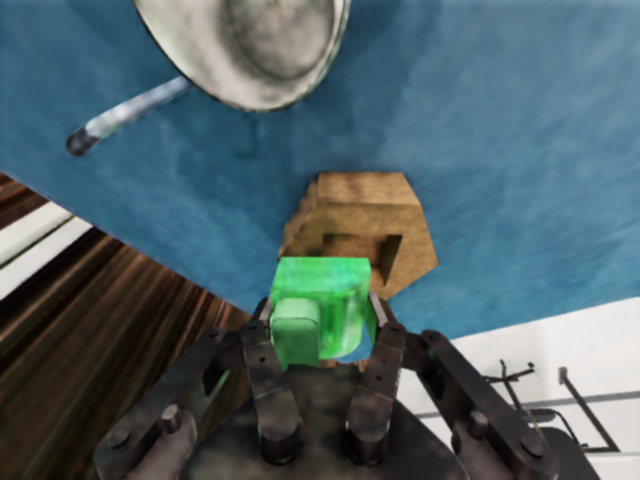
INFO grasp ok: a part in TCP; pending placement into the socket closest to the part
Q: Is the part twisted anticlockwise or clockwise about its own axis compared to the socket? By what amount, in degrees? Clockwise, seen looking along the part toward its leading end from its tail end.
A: 0 deg
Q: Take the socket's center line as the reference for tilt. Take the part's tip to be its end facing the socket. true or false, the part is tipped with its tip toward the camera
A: false
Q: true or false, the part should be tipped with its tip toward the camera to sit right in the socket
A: true
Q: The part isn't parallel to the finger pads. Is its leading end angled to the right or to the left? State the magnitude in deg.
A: 0 deg
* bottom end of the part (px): [323, 292]
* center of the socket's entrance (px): [357, 263]
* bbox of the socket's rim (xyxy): [321, 232, 403, 287]
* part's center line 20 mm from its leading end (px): [323, 312]
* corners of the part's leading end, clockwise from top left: [280, 255], [368, 257], [358, 322], [286, 320]
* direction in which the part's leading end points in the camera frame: [0.02, -0.50, 0.87]
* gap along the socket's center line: 30 mm
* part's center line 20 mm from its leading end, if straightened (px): [323, 316]
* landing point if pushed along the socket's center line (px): [323, 263]
